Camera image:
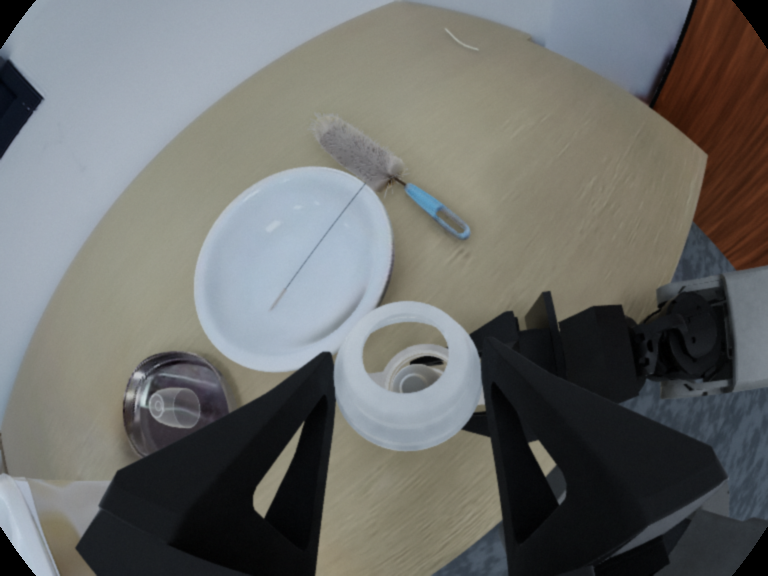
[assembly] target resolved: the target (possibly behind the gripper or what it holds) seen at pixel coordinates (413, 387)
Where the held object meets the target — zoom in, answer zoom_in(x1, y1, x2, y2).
zoom_in(270, 240, 480, 450)
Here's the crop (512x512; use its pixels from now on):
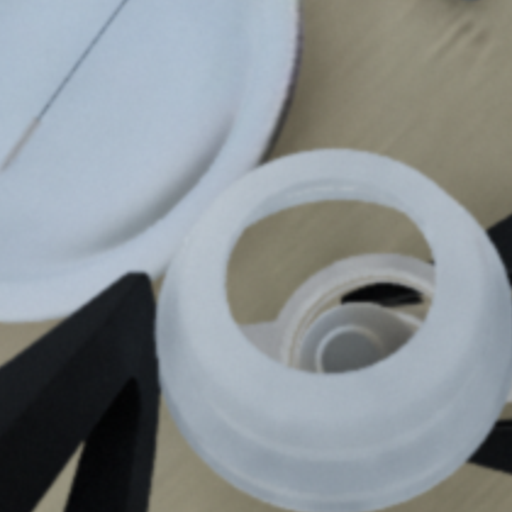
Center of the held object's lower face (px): (336, 337)
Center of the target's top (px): (349, 359)
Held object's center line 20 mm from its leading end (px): (331, 283)
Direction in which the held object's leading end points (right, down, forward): [0.10, 0.59, 0.80]

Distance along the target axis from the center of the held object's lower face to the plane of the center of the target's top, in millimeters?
Can't tell exactly from nearly end-on: about 9 to 23 mm. A side view would settle it.
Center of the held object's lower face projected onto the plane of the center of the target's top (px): (347, 345)

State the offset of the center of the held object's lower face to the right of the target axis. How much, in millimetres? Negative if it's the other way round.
-0.4

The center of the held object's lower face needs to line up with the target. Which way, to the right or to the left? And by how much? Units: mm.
Right, 0.4 mm

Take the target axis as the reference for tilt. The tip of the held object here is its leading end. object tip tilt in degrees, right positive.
-4

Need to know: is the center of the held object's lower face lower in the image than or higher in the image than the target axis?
Higher

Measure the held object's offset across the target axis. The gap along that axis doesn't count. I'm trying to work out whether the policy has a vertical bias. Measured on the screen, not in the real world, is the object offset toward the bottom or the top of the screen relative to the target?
Top

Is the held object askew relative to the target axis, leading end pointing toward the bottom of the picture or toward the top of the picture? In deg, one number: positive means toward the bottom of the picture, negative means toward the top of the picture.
16
